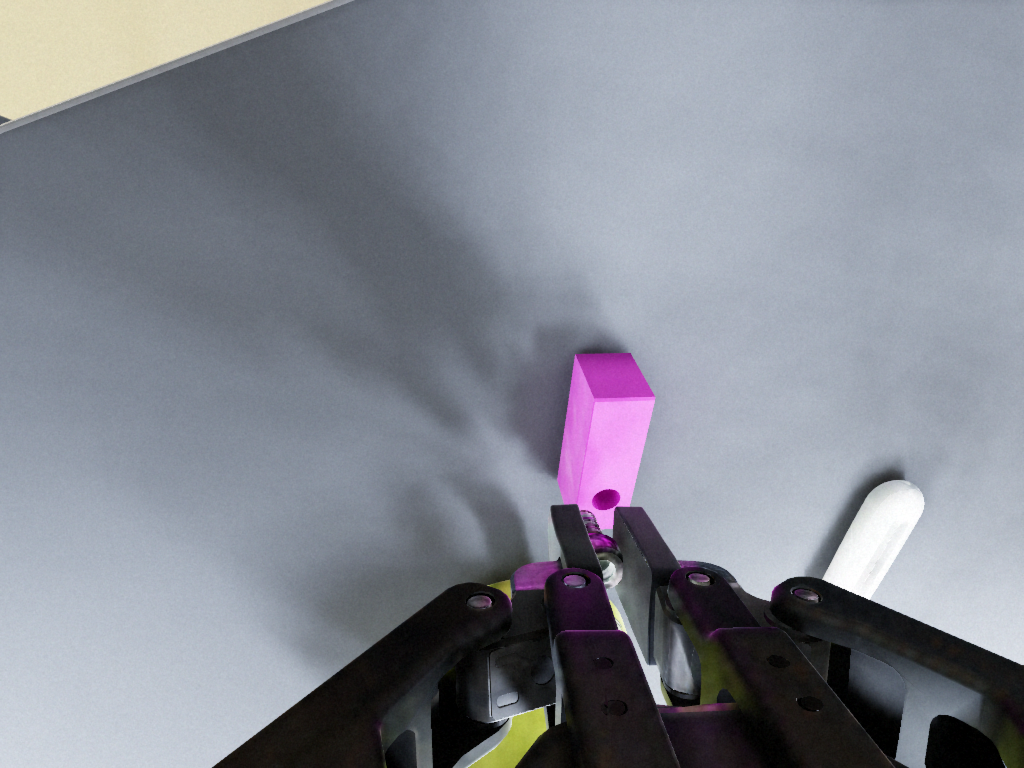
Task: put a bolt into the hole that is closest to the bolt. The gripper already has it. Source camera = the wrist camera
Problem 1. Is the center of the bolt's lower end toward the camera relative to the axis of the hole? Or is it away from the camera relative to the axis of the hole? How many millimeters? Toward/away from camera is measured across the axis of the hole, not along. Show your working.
Leading end at (582, 522), hole at (606, 499)
Gap along the axis ≈ 5.1 mm
Pushed straight in, it lands at (578, 509)
Its miss has a component of 0.4 px away from the camera
Scale that way ≈ 2.34 px/mm
Offset = 0.4 / 2.34 = 0.2 mm
=> Away, 0.2 mm
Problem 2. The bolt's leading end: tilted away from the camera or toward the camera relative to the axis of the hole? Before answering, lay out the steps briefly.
If it were straight, the bolt would be seen about 49° from end-on
It's seen about 32° from end-on
Its back end leans 49 - 32 = 17° toward the camera, so its leading end points away from the camera
=> Away
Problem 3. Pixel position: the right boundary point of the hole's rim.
(620, 495)
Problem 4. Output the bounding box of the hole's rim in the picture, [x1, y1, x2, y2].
[591, 489, 620, 510]
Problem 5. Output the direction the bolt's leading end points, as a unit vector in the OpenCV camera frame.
[-0.09, -0.30, 0.95]
